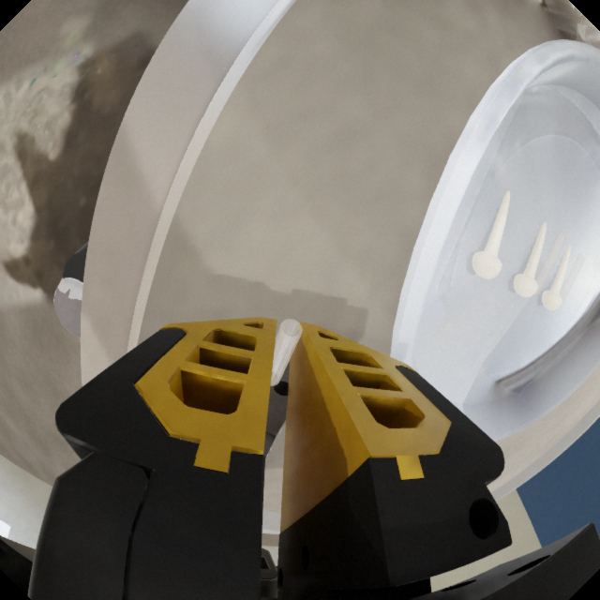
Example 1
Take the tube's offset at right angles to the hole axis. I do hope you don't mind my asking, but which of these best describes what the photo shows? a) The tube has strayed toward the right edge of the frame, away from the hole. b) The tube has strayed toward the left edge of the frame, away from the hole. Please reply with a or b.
b

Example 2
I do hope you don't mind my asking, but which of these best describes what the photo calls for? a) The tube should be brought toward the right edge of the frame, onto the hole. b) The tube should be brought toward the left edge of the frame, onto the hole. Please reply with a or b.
a

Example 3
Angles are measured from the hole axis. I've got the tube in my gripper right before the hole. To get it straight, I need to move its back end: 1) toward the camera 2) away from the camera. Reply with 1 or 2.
2

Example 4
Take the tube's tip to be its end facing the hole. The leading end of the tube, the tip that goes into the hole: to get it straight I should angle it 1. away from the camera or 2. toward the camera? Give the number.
2

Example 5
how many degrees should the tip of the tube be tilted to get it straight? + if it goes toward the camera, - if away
+23°
